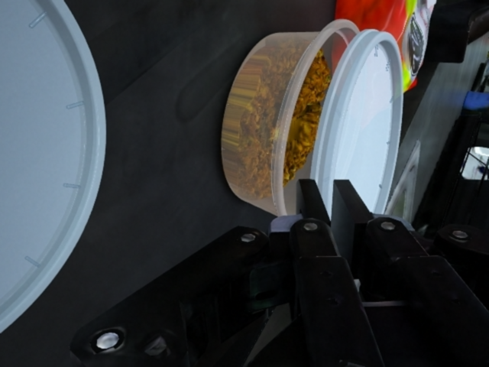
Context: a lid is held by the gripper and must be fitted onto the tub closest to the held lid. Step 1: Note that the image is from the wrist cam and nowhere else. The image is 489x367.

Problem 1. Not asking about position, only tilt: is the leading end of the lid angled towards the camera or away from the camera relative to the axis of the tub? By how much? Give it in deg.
away, 1°
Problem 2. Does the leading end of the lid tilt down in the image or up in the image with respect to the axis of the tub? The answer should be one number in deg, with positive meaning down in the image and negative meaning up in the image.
+5
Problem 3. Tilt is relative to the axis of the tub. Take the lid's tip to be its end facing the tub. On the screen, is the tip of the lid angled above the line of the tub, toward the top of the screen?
No
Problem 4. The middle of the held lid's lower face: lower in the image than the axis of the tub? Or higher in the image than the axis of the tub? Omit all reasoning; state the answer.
lower
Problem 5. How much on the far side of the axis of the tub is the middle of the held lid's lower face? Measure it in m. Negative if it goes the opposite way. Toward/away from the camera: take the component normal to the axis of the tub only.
-0.0136
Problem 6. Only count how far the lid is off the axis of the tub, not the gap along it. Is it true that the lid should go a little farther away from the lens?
Yes
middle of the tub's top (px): [330, 134]
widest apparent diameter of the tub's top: 221 px
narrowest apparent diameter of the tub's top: 73 px
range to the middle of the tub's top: 23.9 cm
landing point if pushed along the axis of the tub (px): [318, 147]
